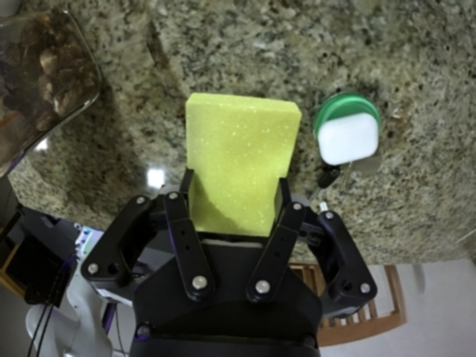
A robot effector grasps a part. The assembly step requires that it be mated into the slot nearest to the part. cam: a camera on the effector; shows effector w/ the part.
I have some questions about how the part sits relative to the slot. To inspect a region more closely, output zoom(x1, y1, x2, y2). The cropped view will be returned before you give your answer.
zoom(80, 40, 370, 330)
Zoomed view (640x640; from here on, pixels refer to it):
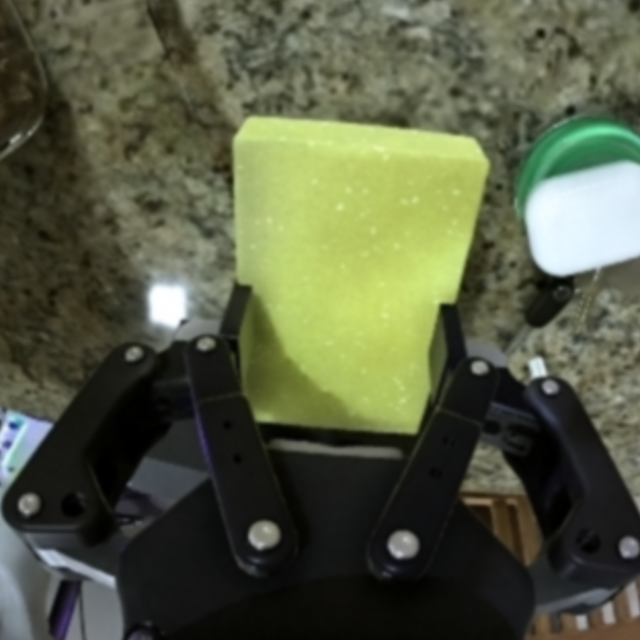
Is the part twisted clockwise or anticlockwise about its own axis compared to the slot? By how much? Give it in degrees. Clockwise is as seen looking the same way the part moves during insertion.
1° anticlockwise
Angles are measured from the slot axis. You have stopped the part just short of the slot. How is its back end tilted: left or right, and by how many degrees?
Left, 9°
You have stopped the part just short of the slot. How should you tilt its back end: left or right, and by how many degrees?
Right, 9°
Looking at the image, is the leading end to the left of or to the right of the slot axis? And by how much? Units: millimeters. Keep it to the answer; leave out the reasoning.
13.6 mm right
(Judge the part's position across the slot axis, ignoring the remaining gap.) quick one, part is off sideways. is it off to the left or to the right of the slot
to the right
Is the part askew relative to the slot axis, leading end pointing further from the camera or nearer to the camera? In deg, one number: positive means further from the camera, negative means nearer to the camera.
+2
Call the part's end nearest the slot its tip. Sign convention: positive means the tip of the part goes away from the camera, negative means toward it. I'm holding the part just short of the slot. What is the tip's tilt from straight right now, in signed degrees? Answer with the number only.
2
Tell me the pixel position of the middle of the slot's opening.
[287, 448]
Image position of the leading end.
[333, 410]
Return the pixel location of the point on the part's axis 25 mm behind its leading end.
[338, 367]
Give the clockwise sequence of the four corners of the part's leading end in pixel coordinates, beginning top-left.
[254, 384], [414, 398], [417, 436], [246, 422]
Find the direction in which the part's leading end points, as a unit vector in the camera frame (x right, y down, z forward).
[-0.09, 0.78, 0.62]
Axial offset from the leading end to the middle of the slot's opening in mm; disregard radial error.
36.9 mm
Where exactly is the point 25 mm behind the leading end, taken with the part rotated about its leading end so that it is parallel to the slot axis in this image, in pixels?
[349, 369]
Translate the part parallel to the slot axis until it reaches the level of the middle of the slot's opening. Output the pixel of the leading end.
[315, 460]
